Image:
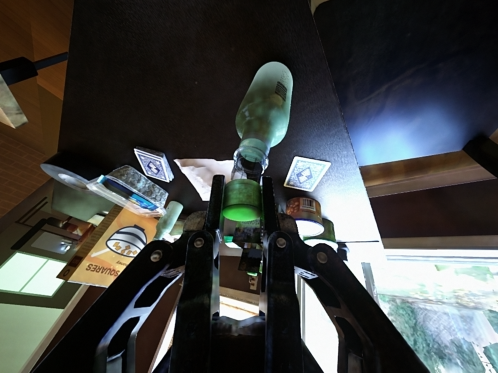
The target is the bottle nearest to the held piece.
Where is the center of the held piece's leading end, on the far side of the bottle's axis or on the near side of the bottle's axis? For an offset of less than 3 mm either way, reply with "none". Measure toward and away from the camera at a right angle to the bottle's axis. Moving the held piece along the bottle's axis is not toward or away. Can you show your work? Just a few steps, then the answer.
Leading end at [243, 189], bottle at [245, 179]
Gap along the axis ≈ 3.1 mm
Pushed straight on, it lands at [244, 186]
Its miss has a component of 6.3 px to the far side
Scale that way ≈ 0.88 px/mm
Offset = 6.3 / 0.88 = 7.2 mm
=> far side
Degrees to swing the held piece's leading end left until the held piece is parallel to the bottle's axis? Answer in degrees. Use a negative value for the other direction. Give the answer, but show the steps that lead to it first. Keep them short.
Leading end at [243, 189]
10 mm back along its center line: [242, 202]
If it were straight, that would be at [239, 202]
The difference has a component of 3.2 px right
At about 1.55 px/mm, that's 3.2 / 1.55 = 2.1 mm
Its tail end leans asin(2.1 / 10) = 12° that way, so its leading end points left
=> -12
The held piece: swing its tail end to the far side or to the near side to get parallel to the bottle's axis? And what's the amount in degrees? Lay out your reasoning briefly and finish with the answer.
Leading end at [243, 189]
10 mm back along its center line: [242, 202]
If it were straight, that would be at [239, 202]
The difference has a component of 0.0 px to the far side
At about 0.76 px/mm, that's 0.0 / 0.76 = 0.0 mm
Its tail end leans asin(0.0 / 10) = 0° that way
=> 0°
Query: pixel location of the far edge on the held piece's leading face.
[240, 198]
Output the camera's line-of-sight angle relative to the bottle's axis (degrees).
52°
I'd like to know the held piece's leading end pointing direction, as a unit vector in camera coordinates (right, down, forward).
[0.01, -0.83, 0.56]
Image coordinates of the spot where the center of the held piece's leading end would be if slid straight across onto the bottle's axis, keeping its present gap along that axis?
[243, 183]
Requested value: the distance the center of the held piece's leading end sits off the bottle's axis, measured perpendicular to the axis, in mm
7.2 mm
